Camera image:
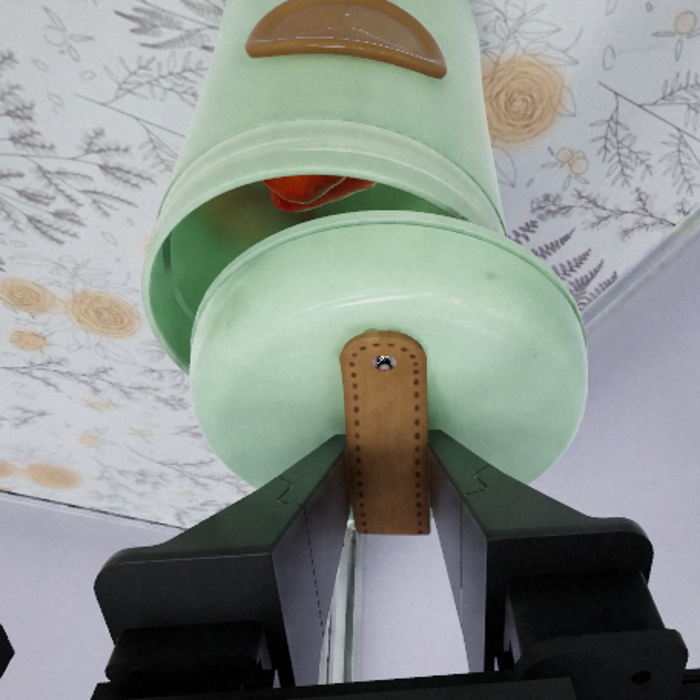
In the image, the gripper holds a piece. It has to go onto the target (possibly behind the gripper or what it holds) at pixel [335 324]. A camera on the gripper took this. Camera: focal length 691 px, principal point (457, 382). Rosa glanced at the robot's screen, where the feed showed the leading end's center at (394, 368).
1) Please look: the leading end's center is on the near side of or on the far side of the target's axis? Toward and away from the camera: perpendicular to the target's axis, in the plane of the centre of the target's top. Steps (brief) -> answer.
Leading end at (394, 368), target at (335, 324)
Gap along the axis ≈ 8.3 mm
Pushed straight on, it lands at (394, 347)
Its miss has a component of 20.2 px to the far side
Scale that way ≈ 2.3 px/mm
Offset = 20.2 / 2.3 = 8.8 mm
Answer: Far side

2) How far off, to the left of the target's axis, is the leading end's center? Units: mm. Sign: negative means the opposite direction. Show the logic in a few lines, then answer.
Leading end at (394, 368), target at (335, 324)
Gap along the axis ≈ 8.3 mm
Pushed straight on, it lands at (394, 347)
Its miss has a component of 59.3 px right
Scale that way ≈ 3.42 px/mm
Offset = 59.3 / 3.42 = 17.3 mm
Answer: -17.3

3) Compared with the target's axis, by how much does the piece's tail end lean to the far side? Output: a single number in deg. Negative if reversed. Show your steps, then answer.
Leading end at (394, 368)
30 mm back along its center line: (393, 453)
If it were straight, that would be at (394, 454)
The difference has a component of 1.3 px to the near side
At about 2.06 px/mm, that's 1.3 / 2.06 = 0.6 mm
Its tail end leans asin(0.6 / 30) = 1° that way, so its leading end points to the far side
Answer: -1

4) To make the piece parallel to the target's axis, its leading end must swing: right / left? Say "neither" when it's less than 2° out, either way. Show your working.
Leading end at (394, 368)
30 mm back along its center line: (393, 453)
If it were straight, that would be at (394, 454)
The difference has a component of 0.7 px left
At about 3.76 px/mm, that's 0.7 / 3.76 = 0.2 mm
Its tail end leans asin(0.2 / 30) = 0° that way
Answer: neither
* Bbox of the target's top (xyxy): [140, 167, 513, 428]
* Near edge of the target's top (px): (332, 167)
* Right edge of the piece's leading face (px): (578, 375)
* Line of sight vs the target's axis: 47°
